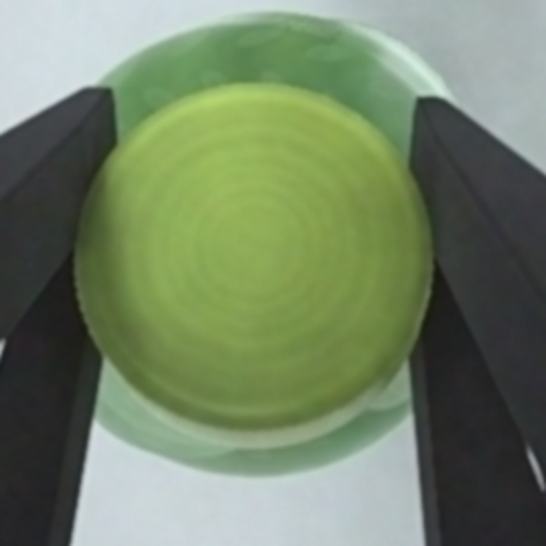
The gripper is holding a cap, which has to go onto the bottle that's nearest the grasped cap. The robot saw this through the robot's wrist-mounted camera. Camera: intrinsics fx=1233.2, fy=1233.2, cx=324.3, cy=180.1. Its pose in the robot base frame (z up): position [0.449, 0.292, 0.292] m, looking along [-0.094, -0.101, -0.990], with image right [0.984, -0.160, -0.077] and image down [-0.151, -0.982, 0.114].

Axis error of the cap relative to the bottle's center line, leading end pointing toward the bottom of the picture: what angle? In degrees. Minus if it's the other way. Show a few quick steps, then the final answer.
Leading end at (258, 278)
10 mm back along its center line: (254, 250)
If it were straight, that would be at (242, 301)
The difference has a component of 49.1 px toward the top of the picture
At about 11.95 px/mm, that's 49.1 / 11.95 = 4.1 mm
Its back end leans asin(4.1 / 10) = 24° that way, so its leading end points toward the bottom of the picture
=> +24
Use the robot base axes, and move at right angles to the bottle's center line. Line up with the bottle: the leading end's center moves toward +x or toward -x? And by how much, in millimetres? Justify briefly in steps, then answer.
Move to the right ≈ -8.6 mm, along [0.99, -0.16, 0.00]
Move toward the bottom of the picture ≈ 7.0 mm, along [-0.16, -0.99, 0.00]
x: -8.6 × 0.99 + 7.0 × -0.16 = -9.6 mm
=> -x, 9.6 mm
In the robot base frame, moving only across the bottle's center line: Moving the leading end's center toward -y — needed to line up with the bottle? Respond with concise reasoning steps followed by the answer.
Move to the right ≈ -8.6 mm, along [0.99, -0.16, 0.00]
Move toward the bottom of the picture ≈ 7.0 mm, along [-0.16, -0.99, 0.00]
y: -8.6 × -0.16 + 7.0 × -0.99 = -5.6 mm
=> Yes
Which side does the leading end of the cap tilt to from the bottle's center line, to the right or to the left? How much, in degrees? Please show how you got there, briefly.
Leading end at (258, 278)
10 mm back along its center line: (254, 250)
If it were straight, that would be at (242, 301)
The difference has a component of 10.7 px to the right
At about 12.05 px/mm, that's 10.7 / 12.05 = 0.9 mm
Its back end leans asin(0.9 / 10) = 5° that way, so its leading end points to the left
=> Left, 5°
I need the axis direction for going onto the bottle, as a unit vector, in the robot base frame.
[0.00, 0.00, -1.00]
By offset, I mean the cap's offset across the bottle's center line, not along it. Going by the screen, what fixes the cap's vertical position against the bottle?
Bring it lower
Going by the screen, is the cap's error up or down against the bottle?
The error is up on the screen.
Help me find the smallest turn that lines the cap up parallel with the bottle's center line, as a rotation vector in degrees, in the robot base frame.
[23, -9, 0]
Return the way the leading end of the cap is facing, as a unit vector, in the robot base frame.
[-0.15, -0.39, -0.91]
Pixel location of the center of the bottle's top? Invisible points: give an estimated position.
(181, 332)
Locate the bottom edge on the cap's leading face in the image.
(256, 449)
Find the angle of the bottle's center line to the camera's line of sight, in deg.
17°
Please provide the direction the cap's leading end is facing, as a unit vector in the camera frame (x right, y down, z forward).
[-0.02, 0.30, 0.95]
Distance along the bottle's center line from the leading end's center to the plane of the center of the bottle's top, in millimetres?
7.7 mm
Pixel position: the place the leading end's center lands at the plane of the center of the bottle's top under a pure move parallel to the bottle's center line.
(268, 262)
